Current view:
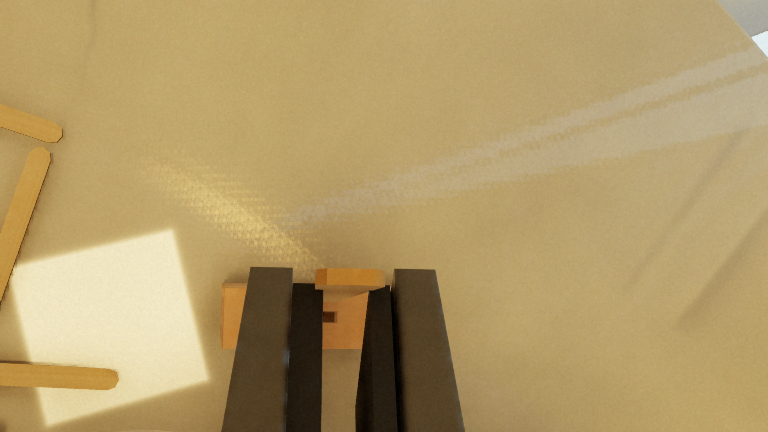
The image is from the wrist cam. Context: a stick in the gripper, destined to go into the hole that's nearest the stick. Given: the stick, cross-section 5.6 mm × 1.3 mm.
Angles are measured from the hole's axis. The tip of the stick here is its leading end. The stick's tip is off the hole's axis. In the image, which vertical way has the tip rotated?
Down
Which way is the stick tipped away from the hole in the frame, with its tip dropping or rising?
dropping
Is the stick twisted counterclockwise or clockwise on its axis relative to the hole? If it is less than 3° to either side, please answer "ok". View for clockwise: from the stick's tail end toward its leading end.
ok
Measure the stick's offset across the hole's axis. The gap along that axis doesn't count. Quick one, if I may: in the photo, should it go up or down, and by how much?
Down, 4 mm
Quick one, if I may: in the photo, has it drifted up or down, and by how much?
Up, 4 mm
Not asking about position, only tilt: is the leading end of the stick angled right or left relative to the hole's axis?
right
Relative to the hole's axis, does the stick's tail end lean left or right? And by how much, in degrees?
left, 7°
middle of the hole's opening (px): x=320, y=317
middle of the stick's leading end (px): x=322, y=299
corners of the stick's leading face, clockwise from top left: x=313, y=296, x=332, y=297, x=332, y=302, x=313, y=302
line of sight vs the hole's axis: 9°
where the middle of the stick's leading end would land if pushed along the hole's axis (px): x=321, y=299
